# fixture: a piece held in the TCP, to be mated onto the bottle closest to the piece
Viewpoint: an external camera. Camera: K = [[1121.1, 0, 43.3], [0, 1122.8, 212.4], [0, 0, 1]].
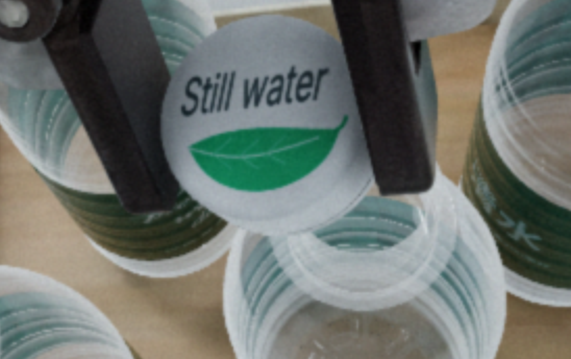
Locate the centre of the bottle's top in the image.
(361, 188)

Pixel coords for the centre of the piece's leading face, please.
(283, 135)

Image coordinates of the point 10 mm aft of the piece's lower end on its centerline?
(267, 123)

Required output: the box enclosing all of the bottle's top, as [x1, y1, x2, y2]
[281, 116, 444, 264]

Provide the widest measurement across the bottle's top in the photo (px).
163

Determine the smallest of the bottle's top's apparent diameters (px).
147

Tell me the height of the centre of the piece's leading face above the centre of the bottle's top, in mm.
8.2

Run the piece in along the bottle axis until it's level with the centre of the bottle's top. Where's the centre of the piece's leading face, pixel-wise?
(286, 154)

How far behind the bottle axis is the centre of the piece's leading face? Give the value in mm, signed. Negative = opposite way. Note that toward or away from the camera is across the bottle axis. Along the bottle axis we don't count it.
7.2

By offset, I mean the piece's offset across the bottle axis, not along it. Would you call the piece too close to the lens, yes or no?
No

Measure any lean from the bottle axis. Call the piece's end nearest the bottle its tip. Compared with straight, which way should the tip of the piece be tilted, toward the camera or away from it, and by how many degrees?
Toward the camera, 10°

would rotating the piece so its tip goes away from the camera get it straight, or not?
no

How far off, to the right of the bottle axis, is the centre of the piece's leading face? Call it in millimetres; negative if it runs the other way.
-11.5

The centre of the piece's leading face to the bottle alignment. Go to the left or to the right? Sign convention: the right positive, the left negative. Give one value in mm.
11.5
